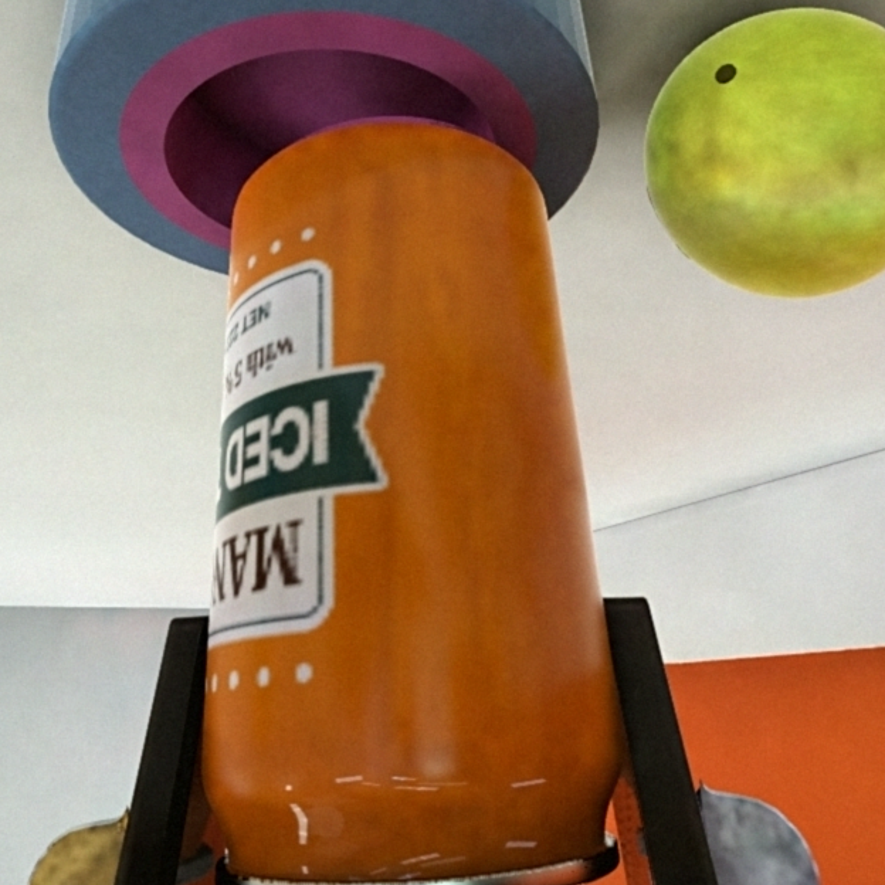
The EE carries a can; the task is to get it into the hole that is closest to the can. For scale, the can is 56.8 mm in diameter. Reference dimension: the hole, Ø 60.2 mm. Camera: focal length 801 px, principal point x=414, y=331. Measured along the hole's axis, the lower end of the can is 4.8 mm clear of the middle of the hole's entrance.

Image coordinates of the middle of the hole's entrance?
x=333, y=169
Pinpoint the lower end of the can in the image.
x=389, y=200
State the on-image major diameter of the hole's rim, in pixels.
331 px
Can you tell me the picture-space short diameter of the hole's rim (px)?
202 px
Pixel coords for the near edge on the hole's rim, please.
x=324, y=48
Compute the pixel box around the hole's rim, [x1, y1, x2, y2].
[163, 48, 494, 251]
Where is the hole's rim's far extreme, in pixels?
x=339, y=251
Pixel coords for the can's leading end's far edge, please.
x=387, y=267
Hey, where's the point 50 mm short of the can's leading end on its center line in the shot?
x=400, y=459
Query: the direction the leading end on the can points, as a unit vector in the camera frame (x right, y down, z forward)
[-0.05, -0.90, 0.43]
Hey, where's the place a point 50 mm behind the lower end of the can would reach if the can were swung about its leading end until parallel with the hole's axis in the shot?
x=399, y=460
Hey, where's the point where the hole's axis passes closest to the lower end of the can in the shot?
x=333, y=190
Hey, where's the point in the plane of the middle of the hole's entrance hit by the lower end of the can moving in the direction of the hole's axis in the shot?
x=388, y=179
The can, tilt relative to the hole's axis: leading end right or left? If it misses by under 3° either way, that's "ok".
ok
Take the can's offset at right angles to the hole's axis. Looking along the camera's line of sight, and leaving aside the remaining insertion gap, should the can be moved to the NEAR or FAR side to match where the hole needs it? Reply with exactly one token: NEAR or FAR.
NEAR
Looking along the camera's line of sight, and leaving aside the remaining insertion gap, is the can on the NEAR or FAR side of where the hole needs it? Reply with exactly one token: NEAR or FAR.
FAR
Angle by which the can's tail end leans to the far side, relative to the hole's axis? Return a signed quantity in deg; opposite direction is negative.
-1
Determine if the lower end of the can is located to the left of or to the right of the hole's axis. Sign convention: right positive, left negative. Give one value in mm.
+10.3
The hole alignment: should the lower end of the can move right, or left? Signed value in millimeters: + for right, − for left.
-10.3
